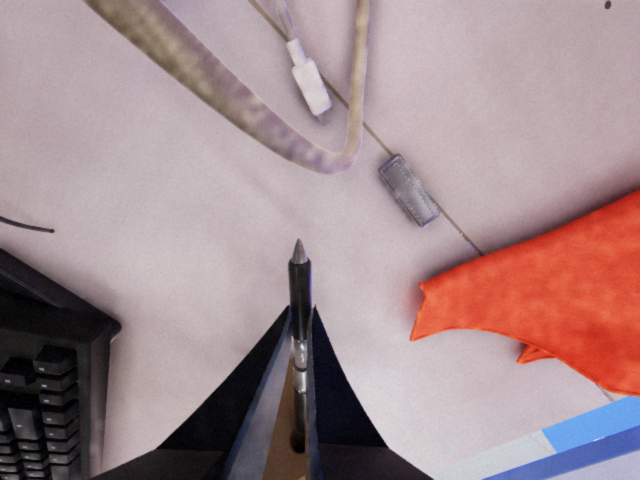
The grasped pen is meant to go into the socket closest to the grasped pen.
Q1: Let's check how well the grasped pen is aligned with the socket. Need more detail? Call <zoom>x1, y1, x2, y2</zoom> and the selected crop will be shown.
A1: <zoom>260, 380, 360, 480</zoom>
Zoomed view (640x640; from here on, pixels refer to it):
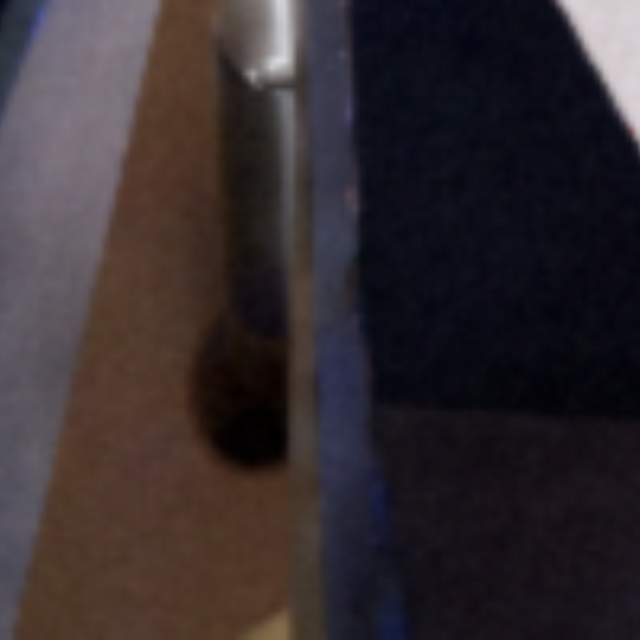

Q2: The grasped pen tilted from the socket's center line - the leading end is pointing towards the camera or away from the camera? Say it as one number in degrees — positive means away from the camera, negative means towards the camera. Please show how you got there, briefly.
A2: Leading end at [285, 275]
30 mm back along its center line: [280, 89]
If it were straight, that would be at [283, 90]
The difference has a component of 1.0 px away from the camera
At about 11.42 px/mm, that's 1.0 / 11.42 = 0.1 mm
Its tail end leans asin(0.1 / 30) = 0° that way
=> 0

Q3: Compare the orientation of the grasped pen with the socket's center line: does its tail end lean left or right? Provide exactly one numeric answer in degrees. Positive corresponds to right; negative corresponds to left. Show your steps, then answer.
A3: Leading end at [285, 275]
30 mm back along its center line: [280, 89]
If it were straight, that would be at [283, 90]
The difference has a component of 3.3 px left
At about 11.0 px/mm, that's 3.3 / 11.0 = 0.3 mm
Its tail end leans asin(0.3 / 30) = 1° that way, so its leading end points right
=> -1

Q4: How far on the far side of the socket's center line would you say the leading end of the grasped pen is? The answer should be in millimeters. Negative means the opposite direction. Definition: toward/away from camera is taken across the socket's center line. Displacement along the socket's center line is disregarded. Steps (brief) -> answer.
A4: Leading end at [285, 275], socket at [259, 382]
Gap along the axis ≈ 0.6 mm
Pushed straight in, it lands at [285, 279]
Its miss has a component of 100.1 px away from the camera
Scale that way ≈ 12.23 px/mm
Offset = 100.1 / 12.23 = 8.2 mm
=> 8.2
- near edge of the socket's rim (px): [260, 467]
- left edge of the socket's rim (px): [192, 389]
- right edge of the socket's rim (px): [325, 375]
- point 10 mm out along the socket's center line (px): [257, 324]
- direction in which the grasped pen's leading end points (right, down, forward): [-0.01, 0.91, 0.42]
